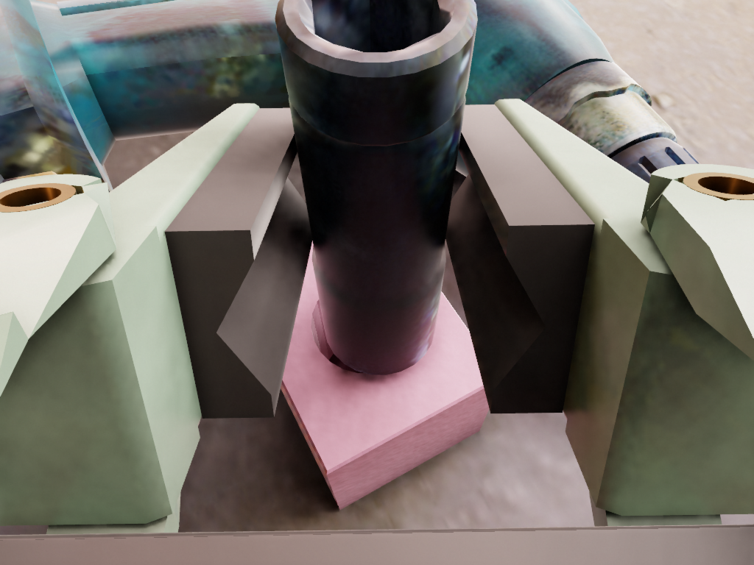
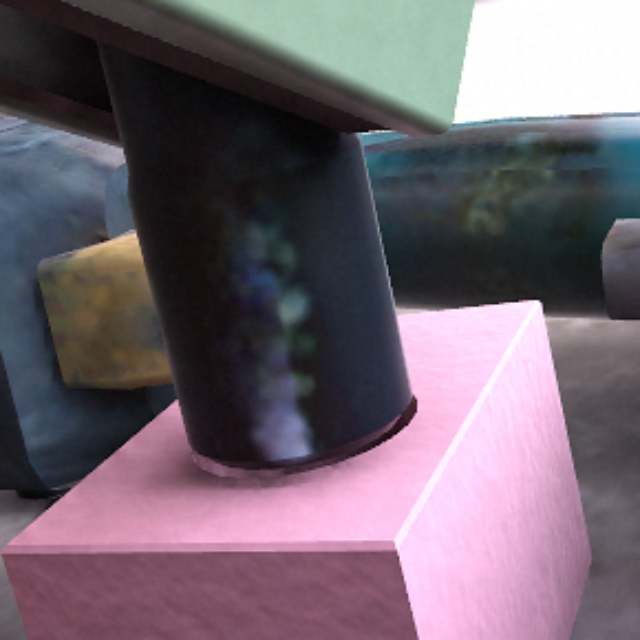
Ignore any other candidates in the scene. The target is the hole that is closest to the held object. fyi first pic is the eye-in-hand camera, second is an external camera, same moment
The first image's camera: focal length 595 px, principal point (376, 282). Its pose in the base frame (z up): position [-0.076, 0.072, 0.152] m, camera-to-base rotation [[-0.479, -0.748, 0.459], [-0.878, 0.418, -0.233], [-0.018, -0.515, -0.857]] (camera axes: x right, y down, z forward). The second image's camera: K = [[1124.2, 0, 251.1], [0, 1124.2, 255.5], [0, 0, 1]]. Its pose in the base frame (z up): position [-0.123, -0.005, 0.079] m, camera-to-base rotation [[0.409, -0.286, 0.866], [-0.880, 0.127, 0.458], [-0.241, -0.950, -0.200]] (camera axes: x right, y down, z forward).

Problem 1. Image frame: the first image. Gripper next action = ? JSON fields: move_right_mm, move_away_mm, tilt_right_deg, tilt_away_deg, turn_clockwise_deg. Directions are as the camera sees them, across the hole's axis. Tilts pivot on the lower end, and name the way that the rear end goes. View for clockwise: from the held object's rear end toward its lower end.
{"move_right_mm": -2.7, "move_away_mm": 2.3, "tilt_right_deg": -1, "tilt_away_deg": -1, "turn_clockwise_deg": 0}
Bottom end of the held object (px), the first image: (379, 327)
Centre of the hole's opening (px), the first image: (367, 321)
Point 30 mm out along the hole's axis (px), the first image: (361, 242)
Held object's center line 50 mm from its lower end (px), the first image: (377, 163)
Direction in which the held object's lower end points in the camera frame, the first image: [0.01, 0.54, 0.84]
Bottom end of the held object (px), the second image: (302, 426)
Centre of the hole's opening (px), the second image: (304, 425)
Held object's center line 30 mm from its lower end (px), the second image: (238, 142)
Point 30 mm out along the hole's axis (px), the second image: (235, 152)
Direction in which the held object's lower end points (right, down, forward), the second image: [0.22, 0.96, 0.19]
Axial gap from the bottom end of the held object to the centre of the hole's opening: 1.2 mm
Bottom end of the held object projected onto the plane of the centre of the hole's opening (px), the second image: (305, 437)
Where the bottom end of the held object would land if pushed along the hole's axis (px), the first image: (379, 329)
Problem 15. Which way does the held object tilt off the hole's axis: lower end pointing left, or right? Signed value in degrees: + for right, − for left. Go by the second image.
-1
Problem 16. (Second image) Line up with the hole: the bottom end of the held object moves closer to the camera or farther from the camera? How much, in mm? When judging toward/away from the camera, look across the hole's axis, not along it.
Farther, 3.5 mm
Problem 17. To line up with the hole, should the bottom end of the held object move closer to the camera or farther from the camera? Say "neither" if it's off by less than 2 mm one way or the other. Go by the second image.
Farther
